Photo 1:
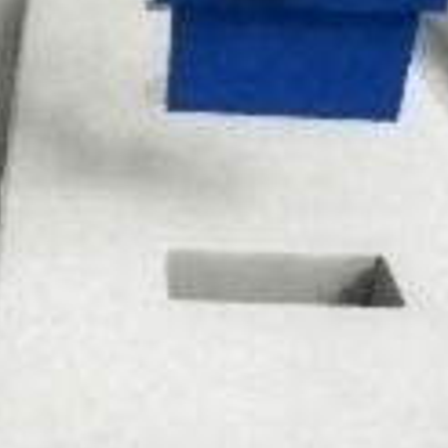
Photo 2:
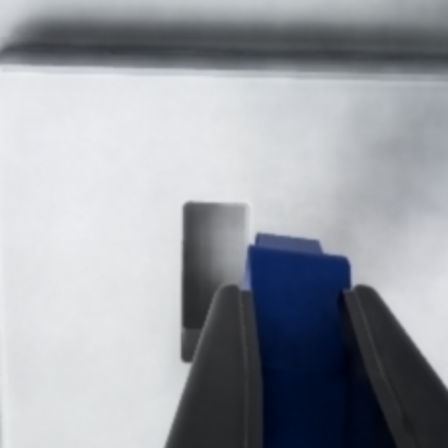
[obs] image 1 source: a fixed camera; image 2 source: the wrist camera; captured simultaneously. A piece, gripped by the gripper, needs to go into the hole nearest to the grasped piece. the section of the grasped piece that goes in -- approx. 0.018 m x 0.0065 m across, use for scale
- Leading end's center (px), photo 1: (277, 99)
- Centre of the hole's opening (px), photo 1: (279, 275)
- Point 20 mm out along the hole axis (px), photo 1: (323, 58)
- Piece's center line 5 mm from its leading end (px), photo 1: (285, 42)
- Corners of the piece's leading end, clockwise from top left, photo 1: (168, 77), (385, 87), (398, 122), (165, 111)
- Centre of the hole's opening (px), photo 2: (215, 284)
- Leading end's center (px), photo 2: (274, 319)
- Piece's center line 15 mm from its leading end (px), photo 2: (285, 373)
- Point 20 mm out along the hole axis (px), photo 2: (219, 354)
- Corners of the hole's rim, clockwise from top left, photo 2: (182, 201), (250, 202), (246, 363), (181, 363)
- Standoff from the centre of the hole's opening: 13.8 mm
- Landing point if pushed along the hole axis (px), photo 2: (266, 274)
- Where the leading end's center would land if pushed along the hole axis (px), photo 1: (253, 236)
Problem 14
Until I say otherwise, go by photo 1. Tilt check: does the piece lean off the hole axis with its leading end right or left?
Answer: Right
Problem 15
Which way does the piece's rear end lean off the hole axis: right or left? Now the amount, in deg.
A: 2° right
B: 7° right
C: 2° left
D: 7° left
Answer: C
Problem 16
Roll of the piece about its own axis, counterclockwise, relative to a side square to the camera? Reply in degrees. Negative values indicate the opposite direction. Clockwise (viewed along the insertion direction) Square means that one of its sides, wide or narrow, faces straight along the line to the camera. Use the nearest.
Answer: 6
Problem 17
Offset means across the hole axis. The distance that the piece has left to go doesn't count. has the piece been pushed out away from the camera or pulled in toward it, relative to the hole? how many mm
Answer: pushed out away from the camera, 5.2 mm
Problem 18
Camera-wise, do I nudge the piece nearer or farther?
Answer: nearer
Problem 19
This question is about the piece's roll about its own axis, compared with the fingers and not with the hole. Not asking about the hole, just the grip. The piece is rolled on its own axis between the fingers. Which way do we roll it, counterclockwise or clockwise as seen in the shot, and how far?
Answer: Counterclockwise, 7°
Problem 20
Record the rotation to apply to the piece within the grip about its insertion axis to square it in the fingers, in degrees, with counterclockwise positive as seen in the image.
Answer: +7°
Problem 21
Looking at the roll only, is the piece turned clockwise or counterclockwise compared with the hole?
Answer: Clockwise
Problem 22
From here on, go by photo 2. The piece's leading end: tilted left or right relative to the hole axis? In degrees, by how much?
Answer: 0°
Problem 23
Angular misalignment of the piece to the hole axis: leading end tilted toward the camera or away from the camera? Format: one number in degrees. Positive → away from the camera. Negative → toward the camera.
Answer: 2
